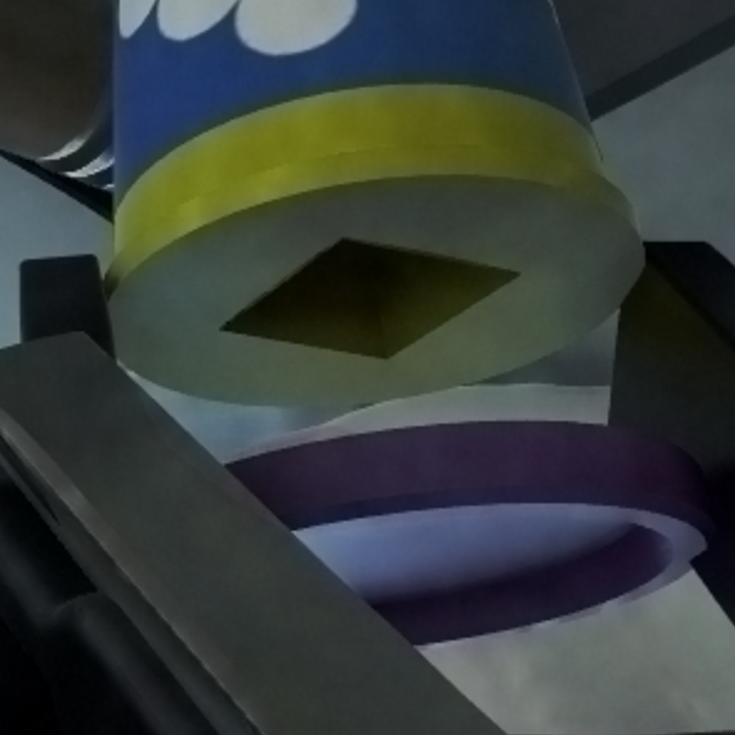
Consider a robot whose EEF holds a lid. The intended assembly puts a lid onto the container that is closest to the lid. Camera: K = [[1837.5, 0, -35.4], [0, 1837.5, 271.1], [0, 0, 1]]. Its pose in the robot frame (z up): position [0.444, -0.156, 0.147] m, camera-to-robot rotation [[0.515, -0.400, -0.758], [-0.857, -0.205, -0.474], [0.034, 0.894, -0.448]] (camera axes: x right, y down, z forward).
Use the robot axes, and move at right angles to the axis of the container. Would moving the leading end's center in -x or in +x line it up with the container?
+x

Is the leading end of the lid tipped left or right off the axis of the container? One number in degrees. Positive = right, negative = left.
-1

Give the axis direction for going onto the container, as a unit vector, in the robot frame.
[0.00, 0.00, -1.00]

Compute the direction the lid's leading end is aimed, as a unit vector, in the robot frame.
[0.01, 0.04, -1.00]

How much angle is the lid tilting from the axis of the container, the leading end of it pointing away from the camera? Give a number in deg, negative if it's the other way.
-2

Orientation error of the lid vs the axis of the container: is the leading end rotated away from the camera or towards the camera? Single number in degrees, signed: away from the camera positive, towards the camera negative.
-2

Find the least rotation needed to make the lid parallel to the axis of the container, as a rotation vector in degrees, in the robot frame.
[-3, 1, 0]

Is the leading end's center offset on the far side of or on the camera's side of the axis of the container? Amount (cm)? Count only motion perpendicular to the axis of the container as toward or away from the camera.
0.06 cm to the far side

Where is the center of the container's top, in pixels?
(367, 306)

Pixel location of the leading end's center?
(385, 522)

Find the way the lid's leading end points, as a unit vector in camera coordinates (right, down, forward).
[-0.07, -0.91, 0.41]

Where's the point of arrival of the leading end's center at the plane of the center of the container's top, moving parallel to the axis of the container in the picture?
(355, 310)

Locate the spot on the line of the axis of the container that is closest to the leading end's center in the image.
(398, 519)
